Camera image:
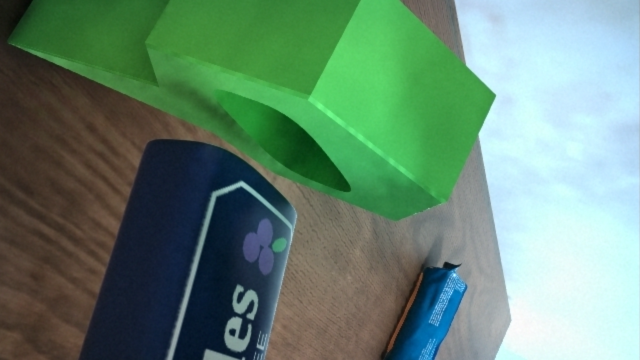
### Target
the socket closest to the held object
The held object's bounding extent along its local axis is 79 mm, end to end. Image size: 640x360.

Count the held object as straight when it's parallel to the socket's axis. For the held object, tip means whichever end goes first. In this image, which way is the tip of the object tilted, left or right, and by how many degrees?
Left, 13 degrees
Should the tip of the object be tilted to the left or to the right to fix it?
The tip should be tilted to the right.
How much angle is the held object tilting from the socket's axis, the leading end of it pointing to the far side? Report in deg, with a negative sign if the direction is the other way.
9
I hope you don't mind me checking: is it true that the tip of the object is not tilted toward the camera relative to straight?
Yes
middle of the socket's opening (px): (287, 146)
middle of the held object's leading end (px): (228, 181)
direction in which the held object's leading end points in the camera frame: [0.20, -0.93, 0.32]
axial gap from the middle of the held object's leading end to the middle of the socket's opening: 11.8 mm
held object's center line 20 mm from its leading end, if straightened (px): (179, 272)
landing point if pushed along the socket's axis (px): (256, 130)
